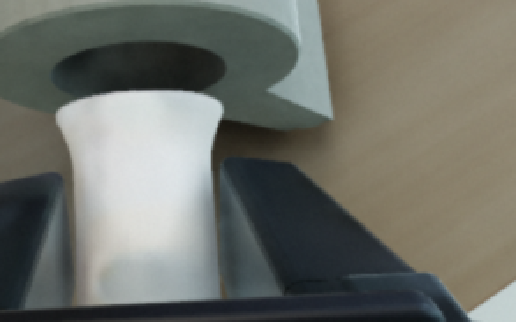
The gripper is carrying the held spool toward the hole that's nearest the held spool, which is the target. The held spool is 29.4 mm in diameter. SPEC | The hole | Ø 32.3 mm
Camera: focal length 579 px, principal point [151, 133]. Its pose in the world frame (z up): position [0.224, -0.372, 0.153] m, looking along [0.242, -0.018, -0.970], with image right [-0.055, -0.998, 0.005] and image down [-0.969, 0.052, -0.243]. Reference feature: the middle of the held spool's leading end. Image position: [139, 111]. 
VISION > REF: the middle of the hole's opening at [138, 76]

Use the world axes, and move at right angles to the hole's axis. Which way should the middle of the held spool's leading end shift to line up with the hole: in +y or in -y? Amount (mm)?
-y, 0.3 mm
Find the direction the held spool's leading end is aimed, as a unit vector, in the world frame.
[1.00, 0.00, 0.06]
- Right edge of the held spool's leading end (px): [221, 106]
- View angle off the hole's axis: 70 degrees
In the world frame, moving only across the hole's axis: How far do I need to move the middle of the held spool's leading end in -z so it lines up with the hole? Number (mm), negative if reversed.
1.8
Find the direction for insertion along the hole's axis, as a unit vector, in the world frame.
[1.00, 0.00, 0.00]
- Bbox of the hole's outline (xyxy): [50, 41, 226, 102]
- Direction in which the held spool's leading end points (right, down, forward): [-0.05, -0.98, 0.18]
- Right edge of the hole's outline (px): [226, 71]
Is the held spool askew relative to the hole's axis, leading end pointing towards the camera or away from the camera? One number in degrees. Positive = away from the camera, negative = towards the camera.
-4
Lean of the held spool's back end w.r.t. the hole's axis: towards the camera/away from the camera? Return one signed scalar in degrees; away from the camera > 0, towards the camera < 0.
4
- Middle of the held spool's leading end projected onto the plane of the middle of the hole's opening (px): [137, 73]
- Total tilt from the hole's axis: 4 degrees
